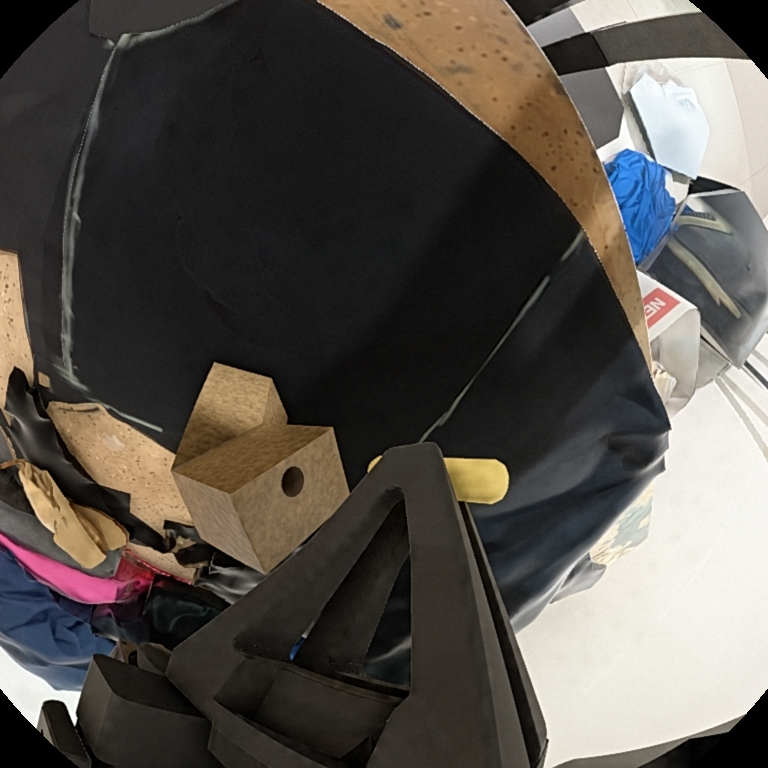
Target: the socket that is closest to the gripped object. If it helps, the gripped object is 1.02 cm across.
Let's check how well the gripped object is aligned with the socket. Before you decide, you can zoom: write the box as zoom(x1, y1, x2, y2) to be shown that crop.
zoom(220, 270, 510, 560)
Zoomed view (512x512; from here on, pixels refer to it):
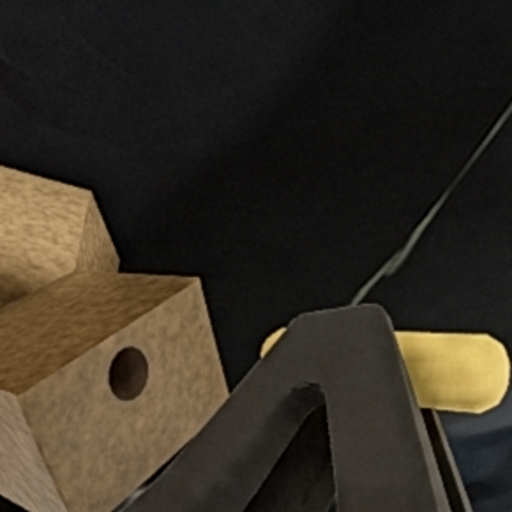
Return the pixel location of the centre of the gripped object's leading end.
[271, 355]
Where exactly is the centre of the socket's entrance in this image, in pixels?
[129, 374]
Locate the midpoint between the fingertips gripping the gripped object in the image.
[356, 334]
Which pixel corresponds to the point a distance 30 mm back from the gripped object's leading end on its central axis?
[440, 371]
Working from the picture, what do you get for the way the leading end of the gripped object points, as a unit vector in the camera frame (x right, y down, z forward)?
[-0.79, 0.07, 0.61]
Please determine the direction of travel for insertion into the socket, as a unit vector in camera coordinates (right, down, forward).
[-0.86, 0.04, 0.51]
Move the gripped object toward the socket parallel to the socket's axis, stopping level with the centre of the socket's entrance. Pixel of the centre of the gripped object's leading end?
[133, 336]
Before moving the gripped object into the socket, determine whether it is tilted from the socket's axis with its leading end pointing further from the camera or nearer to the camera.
further
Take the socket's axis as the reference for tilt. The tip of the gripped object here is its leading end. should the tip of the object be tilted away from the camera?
no
